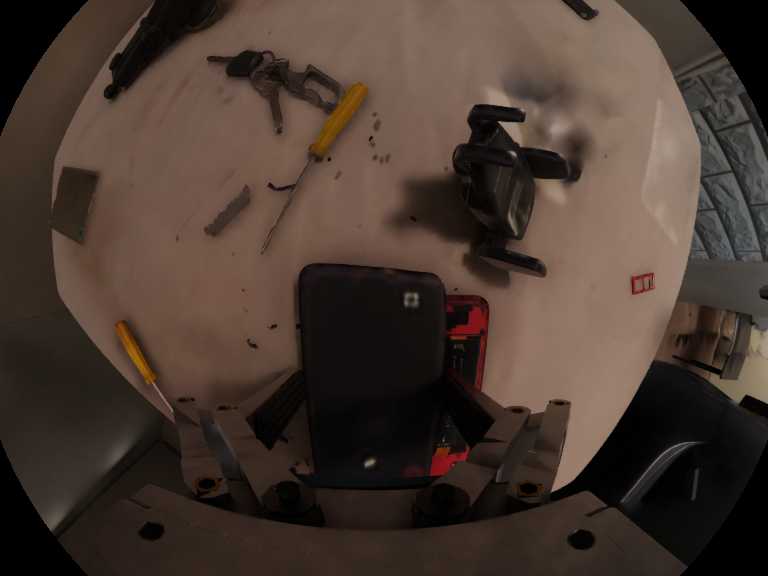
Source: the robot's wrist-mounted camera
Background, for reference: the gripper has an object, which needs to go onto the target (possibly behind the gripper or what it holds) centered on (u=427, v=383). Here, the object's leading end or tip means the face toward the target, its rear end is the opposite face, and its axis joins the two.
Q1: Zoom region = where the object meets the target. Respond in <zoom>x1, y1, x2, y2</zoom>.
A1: <zoom>150, 170, 530, 550</zoom>
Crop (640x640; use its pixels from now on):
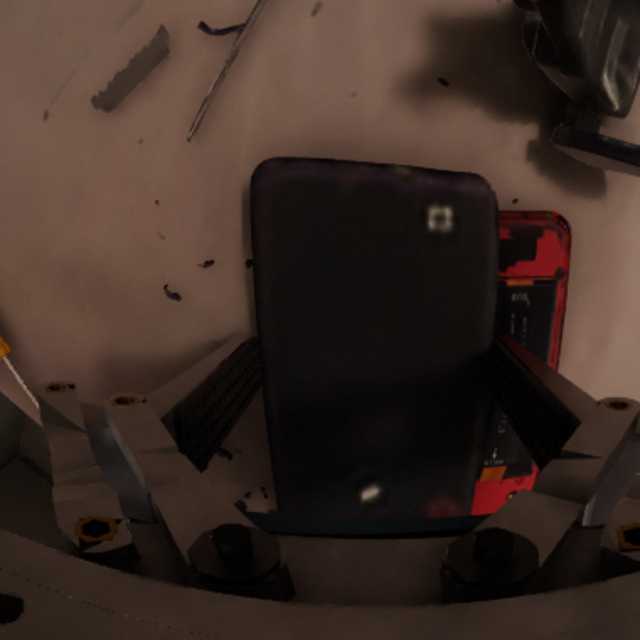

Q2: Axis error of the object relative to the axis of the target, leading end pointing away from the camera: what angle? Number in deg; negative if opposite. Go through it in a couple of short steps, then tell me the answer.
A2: If it were straight, the object would be seen about 29° from end-on
It's seen about 30° from end-on
Its rear end leans 30 - 29 = 1° further from the camera, so its leading end points nearer to the camera
=> -1

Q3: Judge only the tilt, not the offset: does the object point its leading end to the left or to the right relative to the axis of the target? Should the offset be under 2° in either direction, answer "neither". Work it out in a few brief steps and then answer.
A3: Leading end at [373, 396]
10 mm back along its center line: [372, 410]
If it were straight, that would be at [373, 409]
The difference has a component of 0.3 px to the left
At about 2.9 px/mm, that's 0.3 / 2.9 = 0.1 mm
Its rear end leans asin(0.1 / 10) = 1° that way, so its leading end points to the right
=> neither

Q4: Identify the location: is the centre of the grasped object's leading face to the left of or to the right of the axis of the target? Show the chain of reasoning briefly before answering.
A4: Leading end at [373, 396], target at [466, 359]
Gap along the axis ≈ 10.5 mm
Pushed straight on, it lands at [373, 383]
Its miss has a component of 96.1 px to the left
Scale that way ≈ 2.64 px/mm
Offset = 96.1 / 2.64 = 36.4 mm
=> Left

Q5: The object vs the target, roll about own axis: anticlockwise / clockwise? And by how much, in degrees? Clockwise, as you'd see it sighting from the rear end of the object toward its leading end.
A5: 1° clockwise

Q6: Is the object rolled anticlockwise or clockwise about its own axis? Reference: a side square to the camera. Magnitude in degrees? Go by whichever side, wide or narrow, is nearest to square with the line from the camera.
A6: 1° anticlockwise

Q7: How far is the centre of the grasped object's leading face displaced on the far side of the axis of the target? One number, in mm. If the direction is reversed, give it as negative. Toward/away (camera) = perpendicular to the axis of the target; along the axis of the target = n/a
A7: 2.5

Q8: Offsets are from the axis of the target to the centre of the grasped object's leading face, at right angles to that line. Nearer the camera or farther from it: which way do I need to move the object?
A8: Nearer the camera.

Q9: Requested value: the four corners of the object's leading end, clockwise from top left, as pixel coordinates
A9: [250, 157], [503, 161], [467, 548], [279, 545]

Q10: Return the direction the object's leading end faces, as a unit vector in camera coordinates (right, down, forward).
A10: [-0.02, -0.10, 0.99]

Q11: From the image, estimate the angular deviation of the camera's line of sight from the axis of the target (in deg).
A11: 27
